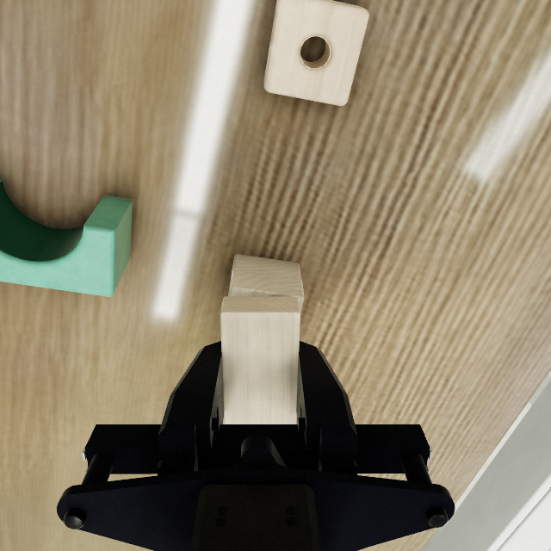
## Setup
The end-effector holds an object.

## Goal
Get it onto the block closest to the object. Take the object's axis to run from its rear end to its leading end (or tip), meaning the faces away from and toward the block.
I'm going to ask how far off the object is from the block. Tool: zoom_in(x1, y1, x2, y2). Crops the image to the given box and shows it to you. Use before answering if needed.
zoom_in(170, 230, 370, 430)
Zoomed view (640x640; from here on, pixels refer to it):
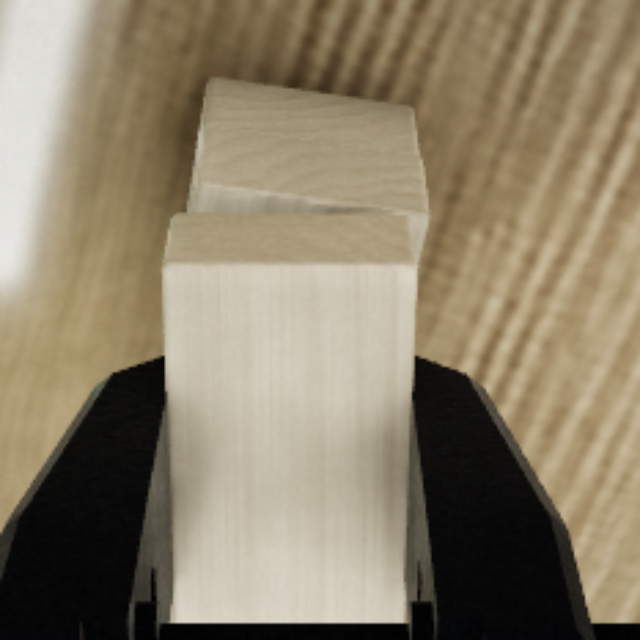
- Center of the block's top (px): (277, 388)
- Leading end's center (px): (291, 424)
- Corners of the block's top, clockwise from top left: (195, 183), (435, 215), (347, 562), (140, 539)
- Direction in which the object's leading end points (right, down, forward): [-0.01, -0.39, 0.92]
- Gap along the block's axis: 6.3 mm
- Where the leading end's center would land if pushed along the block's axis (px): (291, 390)

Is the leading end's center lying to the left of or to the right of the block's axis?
Right

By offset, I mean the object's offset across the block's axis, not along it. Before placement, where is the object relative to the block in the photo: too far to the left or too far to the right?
It's too far to the right.

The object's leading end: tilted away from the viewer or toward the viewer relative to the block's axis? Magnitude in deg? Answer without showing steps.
Away, 10°

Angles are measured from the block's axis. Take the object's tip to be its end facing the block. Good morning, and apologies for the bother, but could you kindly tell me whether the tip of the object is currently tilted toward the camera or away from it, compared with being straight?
Away

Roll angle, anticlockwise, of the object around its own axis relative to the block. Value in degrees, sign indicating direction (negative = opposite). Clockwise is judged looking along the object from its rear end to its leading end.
9

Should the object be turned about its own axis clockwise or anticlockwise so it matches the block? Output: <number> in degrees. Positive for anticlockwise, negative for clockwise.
-9

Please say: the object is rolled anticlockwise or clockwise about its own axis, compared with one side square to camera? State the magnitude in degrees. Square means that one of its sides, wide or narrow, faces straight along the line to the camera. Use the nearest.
Anticlockwise, 1°
